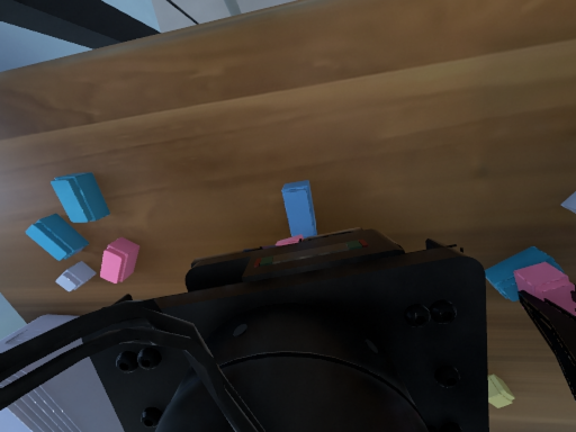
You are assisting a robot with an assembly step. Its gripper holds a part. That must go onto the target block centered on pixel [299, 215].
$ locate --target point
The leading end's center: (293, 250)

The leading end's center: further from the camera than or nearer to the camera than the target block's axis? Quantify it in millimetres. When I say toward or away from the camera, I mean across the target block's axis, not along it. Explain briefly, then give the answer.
Leading end at (293, 250), target block at (299, 215)
Gap along the axis ≈ 9.5 mm
Pushed straight on, it lands at (294, 243)
Its miss has a component of 28.7 px further from the camera
Scale that way ≈ 1.15 px/mm
Offset = 28.7 / 1.15 = 25.0 mm
So: Further, 25.0 mm

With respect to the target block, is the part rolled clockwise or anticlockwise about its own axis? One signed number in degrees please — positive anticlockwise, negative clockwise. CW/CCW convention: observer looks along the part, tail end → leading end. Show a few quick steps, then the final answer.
Across its leading end, its midline runs from (280, 254) to (306, 246)
Matched to the target block, that would run from (280, 252) to (306, 248)
So it's rolled about 8° anticlockwise
So: 8

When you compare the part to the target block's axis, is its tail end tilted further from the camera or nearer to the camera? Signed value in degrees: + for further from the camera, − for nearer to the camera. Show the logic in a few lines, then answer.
Leading end at (293, 250)
10 mm back along its center line: (292, 253)
If it were straight, that would be at (292, 258)
The difference has a component of 4.3 px nearer to the camera
At about 1.17 px/mm, that's 4.3 / 1.17 = 3.7 mm
Its tail end leans asin(3.7 / 10) = 22° that way, so its leading end points further from the camera
So: -22
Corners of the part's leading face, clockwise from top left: (276, 241), (302, 233), (310, 259), (284, 266)
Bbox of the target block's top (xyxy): [282, 189, 314, 238]
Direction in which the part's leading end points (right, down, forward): [0.06, -0.05, 1.00]
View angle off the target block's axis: 24 deg
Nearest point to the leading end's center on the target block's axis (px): (298, 220)
